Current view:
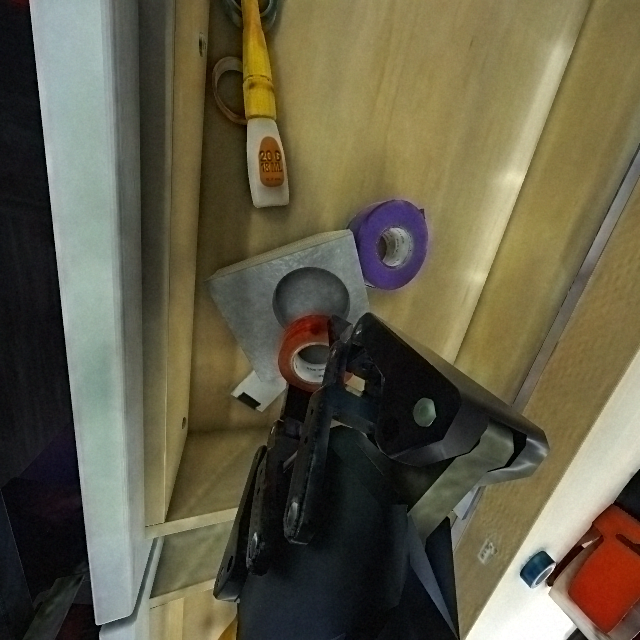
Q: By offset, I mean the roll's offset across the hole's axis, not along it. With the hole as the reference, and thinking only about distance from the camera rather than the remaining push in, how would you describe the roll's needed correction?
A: Closer to the camera

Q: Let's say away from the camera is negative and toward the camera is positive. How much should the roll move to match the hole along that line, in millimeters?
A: +29 mm

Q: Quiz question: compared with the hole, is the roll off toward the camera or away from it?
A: Away from it

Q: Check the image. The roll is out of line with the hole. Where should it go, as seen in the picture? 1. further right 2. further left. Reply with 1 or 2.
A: 2

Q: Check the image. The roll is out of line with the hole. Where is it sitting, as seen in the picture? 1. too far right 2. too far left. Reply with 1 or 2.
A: 1

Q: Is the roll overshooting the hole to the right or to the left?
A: right
